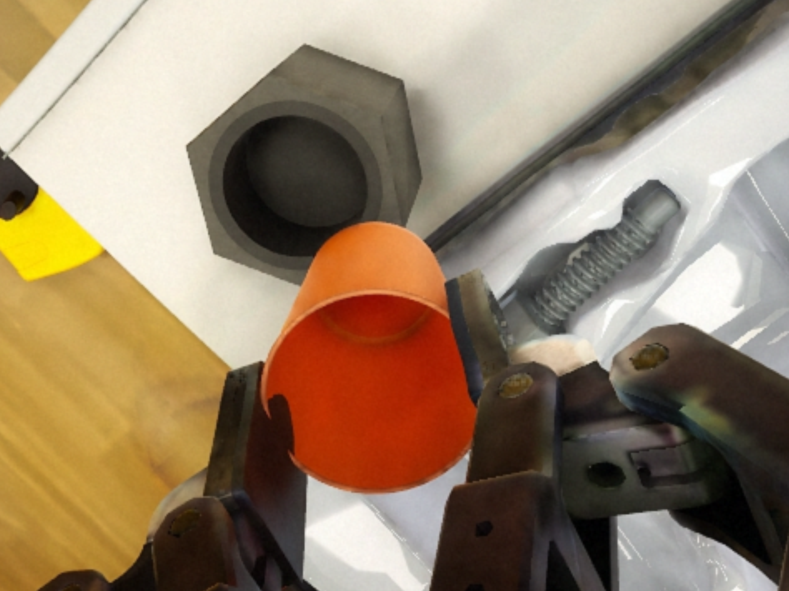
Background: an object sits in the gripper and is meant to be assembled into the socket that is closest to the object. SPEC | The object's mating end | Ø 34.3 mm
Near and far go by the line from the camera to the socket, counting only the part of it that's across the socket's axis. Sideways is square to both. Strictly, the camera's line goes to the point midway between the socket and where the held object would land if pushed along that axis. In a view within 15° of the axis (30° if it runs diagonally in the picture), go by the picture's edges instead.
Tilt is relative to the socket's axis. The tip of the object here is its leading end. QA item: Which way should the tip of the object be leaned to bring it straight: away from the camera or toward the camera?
The tip should be leaned 5° toward the camera.
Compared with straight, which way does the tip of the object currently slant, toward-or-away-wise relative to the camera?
Away from the camera
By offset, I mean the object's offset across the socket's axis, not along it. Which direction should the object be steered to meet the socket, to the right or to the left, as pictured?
It should be steered to the left.
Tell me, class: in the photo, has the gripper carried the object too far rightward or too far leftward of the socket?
It has carried it too far rightward.
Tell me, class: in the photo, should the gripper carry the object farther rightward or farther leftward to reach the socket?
It should carry it farther leftward.
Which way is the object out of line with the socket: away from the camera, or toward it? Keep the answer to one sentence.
It is out of line away from the camera.
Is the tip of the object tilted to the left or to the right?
The tip is tilted to the left.
